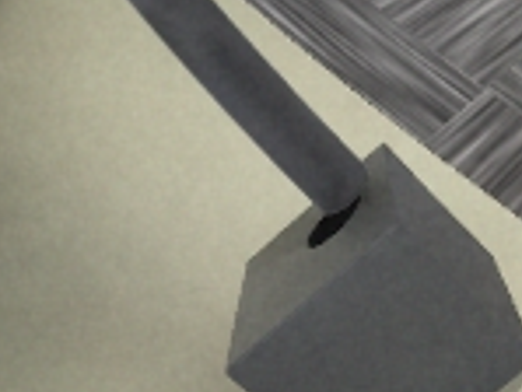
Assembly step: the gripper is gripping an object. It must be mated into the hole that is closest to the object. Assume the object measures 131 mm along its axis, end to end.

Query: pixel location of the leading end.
(351, 195)
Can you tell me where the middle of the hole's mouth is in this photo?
(333, 220)
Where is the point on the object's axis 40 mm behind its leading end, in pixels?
(189, 22)
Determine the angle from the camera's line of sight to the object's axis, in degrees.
78.0°
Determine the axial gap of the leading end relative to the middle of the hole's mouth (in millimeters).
1.6 mm
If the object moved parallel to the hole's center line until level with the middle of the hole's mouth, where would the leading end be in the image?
(357, 202)
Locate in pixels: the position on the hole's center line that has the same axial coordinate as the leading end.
(327, 214)
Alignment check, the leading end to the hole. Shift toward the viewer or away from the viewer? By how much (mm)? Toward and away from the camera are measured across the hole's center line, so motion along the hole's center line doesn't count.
Unclear from this view: probably between 4.0 mm toward and 6.0 mm away. A closer look or another angle would help.
